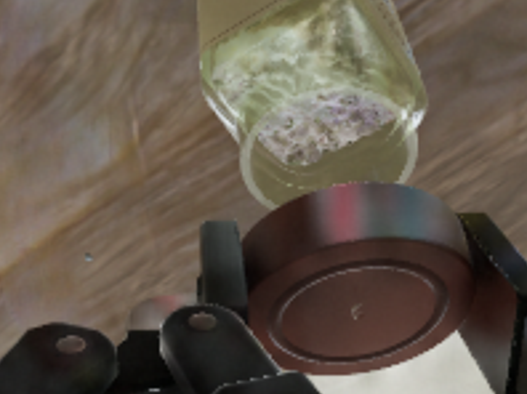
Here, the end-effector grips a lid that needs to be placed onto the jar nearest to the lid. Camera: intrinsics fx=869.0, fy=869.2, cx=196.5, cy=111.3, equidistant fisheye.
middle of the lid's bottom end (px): (349, 261)
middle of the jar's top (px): (330, 158)
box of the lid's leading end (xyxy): [232, 180, 463, 326]
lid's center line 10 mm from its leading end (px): (356, 304)
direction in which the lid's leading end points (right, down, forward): [-0.03, -0.68, 0.73]
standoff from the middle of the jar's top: 0.0294 m
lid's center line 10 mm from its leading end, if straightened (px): (356, 302)
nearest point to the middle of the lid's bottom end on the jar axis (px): (349, 261)
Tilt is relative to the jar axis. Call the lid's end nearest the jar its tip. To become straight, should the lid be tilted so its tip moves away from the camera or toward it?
It should be tilted so its tip moves away from the camera.
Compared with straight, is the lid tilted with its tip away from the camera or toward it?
It's tilted with its tip toward the camera.
